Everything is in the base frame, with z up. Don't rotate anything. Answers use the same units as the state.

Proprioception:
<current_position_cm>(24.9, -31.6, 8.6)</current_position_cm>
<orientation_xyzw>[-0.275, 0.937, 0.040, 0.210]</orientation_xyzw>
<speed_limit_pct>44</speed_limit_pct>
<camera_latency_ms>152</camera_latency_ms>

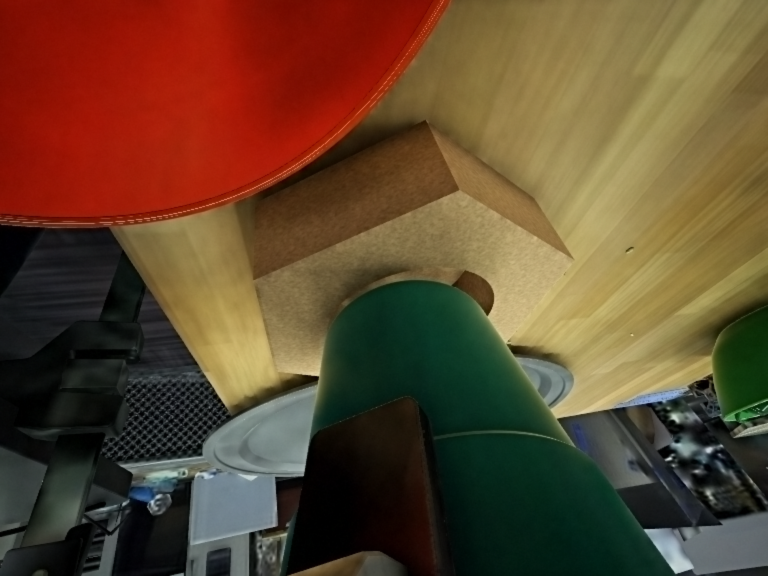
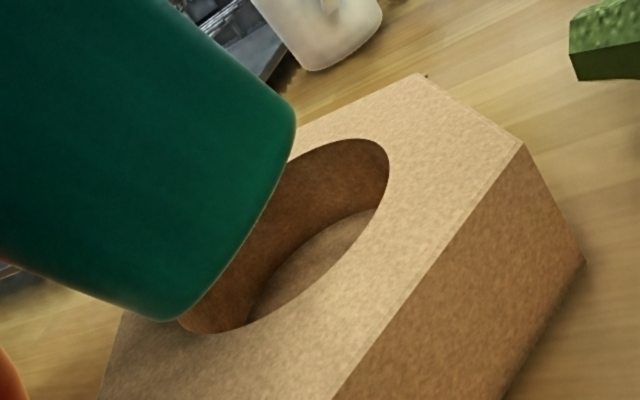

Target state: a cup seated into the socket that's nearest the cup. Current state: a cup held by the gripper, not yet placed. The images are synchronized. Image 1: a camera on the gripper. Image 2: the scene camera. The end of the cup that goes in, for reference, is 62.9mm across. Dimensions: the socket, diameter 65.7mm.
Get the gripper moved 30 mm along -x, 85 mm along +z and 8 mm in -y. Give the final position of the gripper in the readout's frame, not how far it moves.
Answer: (21.9, -32.4, 17.1)
